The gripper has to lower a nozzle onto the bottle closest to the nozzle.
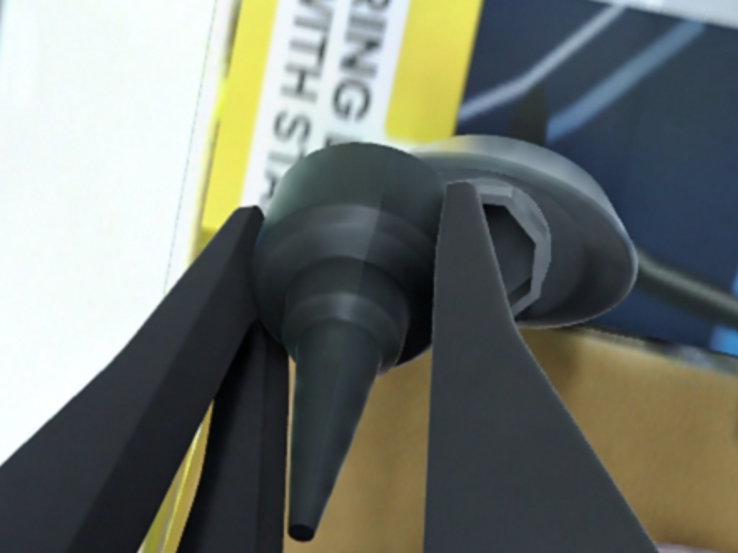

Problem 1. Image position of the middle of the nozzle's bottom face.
(365, 225)

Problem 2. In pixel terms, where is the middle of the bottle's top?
(474, 261)

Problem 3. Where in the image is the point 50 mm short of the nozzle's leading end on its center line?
(304, 516)

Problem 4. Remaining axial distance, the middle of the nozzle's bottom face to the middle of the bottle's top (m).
Unclear from nearly end-on: roughly 0.006 to 0.023 m. A look from the side would settle it.

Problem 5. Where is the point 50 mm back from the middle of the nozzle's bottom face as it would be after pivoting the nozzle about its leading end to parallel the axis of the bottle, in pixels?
(268, 292)

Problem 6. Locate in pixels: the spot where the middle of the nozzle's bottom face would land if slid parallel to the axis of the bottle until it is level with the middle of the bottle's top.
(379, 216)

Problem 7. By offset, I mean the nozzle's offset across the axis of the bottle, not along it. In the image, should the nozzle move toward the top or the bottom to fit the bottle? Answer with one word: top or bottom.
bottom

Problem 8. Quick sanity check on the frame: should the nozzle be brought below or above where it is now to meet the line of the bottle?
Below

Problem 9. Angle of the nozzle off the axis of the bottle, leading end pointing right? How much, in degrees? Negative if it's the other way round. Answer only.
-2

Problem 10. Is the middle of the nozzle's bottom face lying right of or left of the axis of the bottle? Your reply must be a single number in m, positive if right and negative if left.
-0.014

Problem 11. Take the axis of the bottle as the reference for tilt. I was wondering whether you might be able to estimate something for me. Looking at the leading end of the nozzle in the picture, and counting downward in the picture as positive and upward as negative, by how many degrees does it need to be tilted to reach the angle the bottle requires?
+27°

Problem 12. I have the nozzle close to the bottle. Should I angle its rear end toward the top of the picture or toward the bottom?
Top
